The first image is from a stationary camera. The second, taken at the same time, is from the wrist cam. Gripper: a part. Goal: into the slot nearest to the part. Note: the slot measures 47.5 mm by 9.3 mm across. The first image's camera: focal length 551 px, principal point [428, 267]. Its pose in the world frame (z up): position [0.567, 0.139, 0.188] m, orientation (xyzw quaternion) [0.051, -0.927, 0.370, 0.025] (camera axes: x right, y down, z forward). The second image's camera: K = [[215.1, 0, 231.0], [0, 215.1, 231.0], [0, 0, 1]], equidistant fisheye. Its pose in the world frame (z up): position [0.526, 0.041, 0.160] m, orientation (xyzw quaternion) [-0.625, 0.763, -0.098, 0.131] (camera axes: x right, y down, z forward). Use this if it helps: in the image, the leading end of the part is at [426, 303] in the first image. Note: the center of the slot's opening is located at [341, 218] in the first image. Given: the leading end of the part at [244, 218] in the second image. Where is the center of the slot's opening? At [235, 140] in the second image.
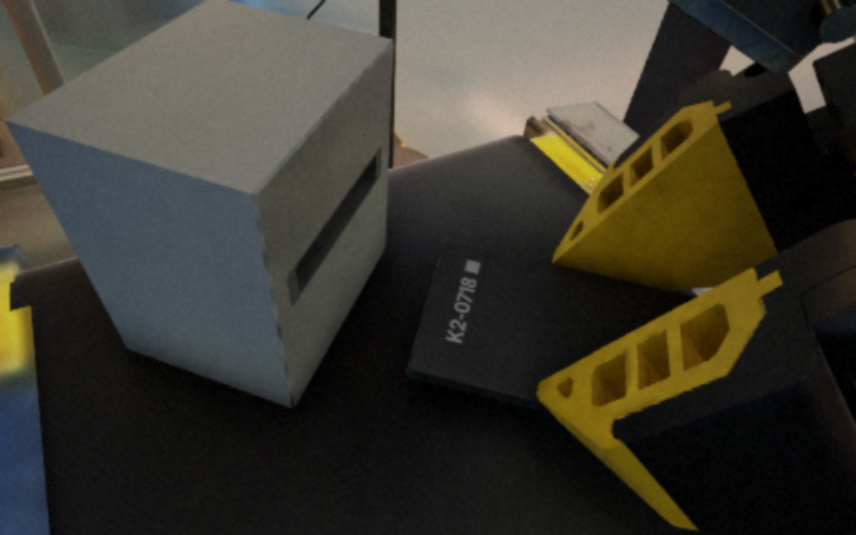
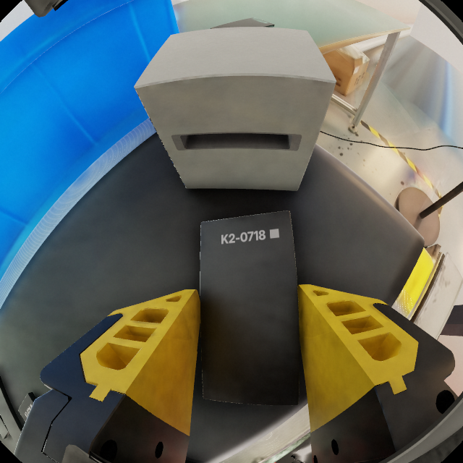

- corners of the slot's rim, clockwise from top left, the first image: [376, 154], [375, 180], [299, 294], [295, 267]
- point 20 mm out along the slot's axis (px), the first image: [413, 239]
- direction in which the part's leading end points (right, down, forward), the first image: [-0.97, -0.23, 0.10]
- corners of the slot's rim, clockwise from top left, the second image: [179, 135], [292, 135], [289, 149], [184, 149]
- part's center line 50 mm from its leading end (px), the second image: [248, 324]
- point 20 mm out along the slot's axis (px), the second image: [232, 179]
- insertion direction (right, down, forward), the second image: [0.06, -0.95, 0.31]
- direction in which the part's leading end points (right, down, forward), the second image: [-0.02, -0.95, 0.31]
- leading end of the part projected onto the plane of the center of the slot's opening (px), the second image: [246, 175]
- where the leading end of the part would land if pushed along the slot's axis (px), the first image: [349, 279]
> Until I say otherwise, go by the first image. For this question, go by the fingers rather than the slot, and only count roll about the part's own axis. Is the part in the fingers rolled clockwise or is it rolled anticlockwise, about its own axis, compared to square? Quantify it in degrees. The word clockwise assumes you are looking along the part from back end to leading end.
anticlockwise, 13°
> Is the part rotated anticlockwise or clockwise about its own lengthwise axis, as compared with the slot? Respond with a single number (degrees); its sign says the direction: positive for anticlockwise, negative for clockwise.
13
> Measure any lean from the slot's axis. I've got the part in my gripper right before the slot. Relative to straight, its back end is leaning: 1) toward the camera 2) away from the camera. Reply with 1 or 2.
2
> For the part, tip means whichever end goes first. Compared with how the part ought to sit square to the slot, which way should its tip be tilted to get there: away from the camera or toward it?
Away from the camera
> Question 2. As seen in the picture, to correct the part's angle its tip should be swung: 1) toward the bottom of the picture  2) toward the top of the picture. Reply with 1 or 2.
2
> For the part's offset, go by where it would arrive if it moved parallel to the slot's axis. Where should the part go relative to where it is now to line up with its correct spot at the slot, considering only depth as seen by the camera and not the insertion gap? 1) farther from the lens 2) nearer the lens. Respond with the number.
2
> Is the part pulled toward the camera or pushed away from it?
pushed
